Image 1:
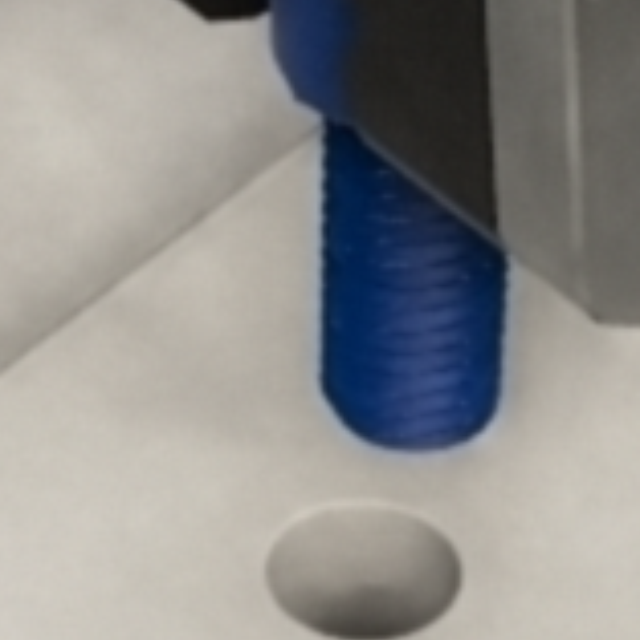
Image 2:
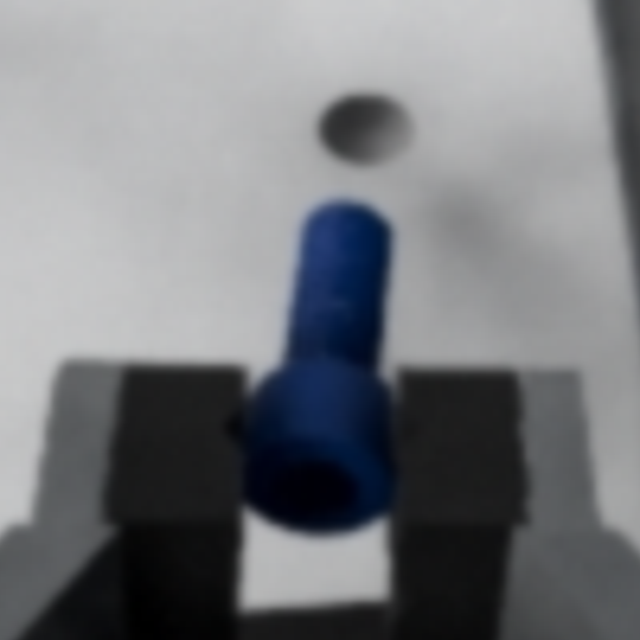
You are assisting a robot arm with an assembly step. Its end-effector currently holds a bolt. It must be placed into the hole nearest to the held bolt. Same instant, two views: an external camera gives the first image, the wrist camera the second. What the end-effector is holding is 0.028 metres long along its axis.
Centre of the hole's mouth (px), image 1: (363, 568)
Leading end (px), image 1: (410, 390)
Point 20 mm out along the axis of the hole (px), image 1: (374, 250)
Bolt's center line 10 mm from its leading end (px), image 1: (415, 227)
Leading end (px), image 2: (348, 231)
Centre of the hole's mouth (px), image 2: (367, 131)
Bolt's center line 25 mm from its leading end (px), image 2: (320, 454)
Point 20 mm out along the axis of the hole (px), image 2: (351, 292)
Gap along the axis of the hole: 11.3 mm
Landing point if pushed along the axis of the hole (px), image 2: (357, 143)
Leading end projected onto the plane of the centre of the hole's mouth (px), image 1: (402, 565)
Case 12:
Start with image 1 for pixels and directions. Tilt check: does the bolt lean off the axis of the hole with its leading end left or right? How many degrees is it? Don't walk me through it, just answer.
0°
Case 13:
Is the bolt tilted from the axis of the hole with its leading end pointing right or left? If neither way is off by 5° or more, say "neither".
neither
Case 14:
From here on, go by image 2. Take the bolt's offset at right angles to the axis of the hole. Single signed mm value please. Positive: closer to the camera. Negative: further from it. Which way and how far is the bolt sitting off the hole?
-1.6
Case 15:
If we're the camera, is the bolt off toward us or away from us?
away from us
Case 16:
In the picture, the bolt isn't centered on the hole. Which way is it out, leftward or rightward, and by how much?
Leftward, 0.8 mm
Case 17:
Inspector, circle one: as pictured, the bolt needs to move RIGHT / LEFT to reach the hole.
Right
